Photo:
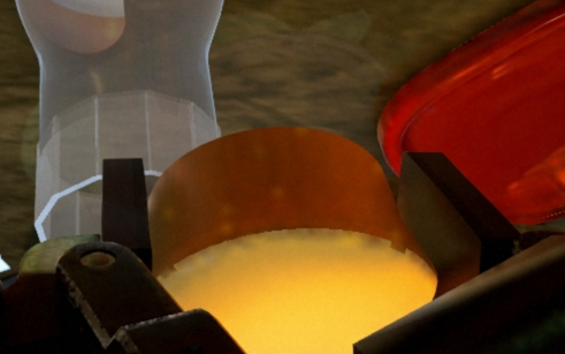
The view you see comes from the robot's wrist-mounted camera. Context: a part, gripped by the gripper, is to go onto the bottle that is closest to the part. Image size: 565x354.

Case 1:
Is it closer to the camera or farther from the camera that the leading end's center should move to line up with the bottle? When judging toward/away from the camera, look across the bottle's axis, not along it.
Farther
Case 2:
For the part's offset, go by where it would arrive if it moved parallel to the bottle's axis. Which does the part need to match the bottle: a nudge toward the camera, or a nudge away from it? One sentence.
It needs a nudge away from the camera.
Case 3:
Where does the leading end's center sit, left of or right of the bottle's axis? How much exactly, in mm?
Right, 26.2 mm
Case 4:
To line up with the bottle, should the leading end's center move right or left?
Left
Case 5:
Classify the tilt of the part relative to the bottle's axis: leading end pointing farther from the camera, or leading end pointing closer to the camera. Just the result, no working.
Farther
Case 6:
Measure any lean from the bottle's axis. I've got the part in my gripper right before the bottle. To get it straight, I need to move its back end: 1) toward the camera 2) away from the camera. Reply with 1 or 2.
2
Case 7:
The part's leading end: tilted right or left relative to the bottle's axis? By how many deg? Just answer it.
0°
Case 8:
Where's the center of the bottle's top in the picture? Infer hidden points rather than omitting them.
(135, 228)
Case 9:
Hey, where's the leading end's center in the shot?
(266, 205)
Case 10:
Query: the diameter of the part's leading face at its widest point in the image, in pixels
241 px
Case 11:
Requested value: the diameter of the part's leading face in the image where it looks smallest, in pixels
143 px
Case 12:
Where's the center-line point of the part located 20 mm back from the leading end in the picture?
(282, 298)
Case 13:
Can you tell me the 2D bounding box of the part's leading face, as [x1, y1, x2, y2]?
[148, 125, 387, 271]
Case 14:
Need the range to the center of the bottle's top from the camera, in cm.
18.9 cm
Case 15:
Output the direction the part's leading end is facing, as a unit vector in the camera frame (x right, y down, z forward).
[-0.03, -0.72, 0.70]
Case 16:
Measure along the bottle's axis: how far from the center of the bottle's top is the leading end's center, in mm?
6.3 mm
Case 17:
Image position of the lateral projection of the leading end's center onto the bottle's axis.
(136, 254)
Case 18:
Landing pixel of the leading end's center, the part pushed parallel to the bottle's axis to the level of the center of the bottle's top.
(262, 178)
